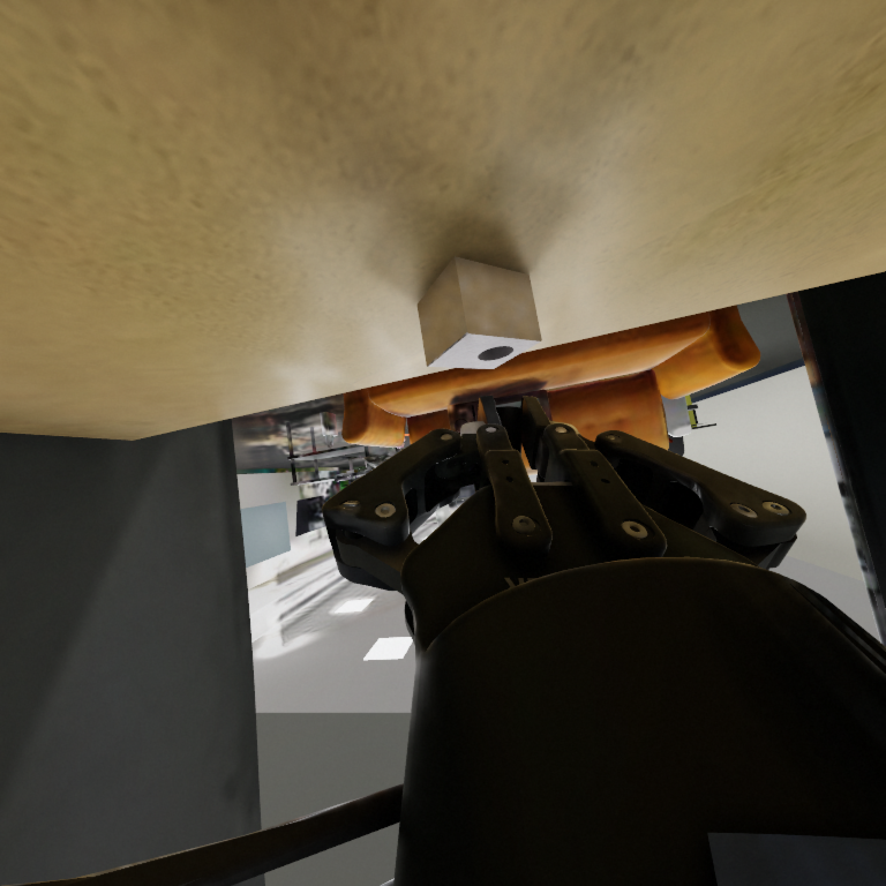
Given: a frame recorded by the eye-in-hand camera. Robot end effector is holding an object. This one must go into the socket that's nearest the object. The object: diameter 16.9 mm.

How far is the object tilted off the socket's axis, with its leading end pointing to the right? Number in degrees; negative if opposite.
+10

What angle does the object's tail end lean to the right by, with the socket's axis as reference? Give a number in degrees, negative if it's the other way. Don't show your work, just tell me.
-10

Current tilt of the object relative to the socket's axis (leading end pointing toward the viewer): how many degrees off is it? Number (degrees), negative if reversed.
-2

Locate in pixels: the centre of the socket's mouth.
x=495, y=353

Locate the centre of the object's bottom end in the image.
x=506, y=409

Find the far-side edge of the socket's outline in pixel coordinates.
x=496, y=359

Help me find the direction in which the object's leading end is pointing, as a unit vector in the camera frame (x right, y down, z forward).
[0.02, -0.99, 0.10]

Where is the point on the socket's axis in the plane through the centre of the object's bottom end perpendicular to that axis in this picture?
x=505, y=409

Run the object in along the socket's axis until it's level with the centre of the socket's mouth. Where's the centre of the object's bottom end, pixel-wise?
x=496, y=353

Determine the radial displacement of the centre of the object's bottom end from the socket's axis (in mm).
0.4 mm
